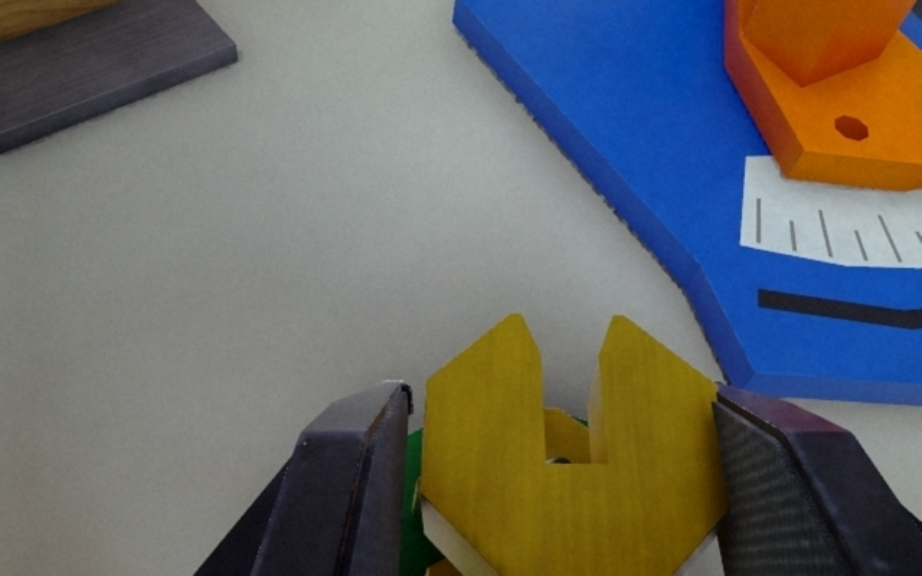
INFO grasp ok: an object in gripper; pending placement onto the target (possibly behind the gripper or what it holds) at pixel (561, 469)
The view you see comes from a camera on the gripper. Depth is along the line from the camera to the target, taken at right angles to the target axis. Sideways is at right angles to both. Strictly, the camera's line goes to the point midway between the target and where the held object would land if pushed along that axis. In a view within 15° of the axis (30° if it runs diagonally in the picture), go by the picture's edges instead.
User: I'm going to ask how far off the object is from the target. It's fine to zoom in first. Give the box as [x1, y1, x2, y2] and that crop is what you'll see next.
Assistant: [380, 176, 780, 576]
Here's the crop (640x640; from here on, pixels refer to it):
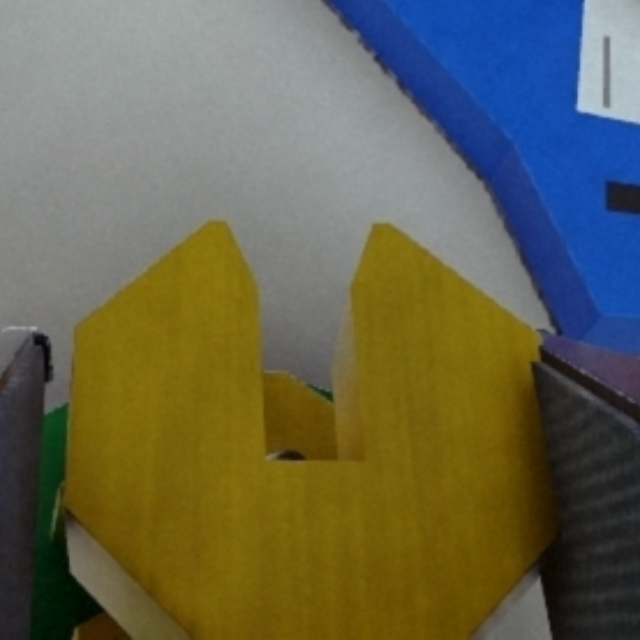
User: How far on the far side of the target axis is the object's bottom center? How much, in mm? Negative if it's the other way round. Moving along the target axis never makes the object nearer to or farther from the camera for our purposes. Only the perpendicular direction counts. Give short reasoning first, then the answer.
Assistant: Bottom at (296, 490), target at (289, 469)
Gap along the axis ≈ 4.6 mm
Pushed straight on, it lands at (284, 510)
Its miss has a component of 38.3 px closer to the camera
Scale that way ≈ 10.69 px/mm
Offset = 38.3 / 10.69 = 3.6 mm
Answer: -3.6
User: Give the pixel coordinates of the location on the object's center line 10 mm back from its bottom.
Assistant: (308, 434)
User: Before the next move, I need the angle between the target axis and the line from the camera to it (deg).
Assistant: 26
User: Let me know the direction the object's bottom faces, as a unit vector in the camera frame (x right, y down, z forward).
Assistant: [0.01, 0.61, 0.79]
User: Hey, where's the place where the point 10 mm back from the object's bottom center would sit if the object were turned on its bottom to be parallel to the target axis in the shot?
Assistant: (325, 440)
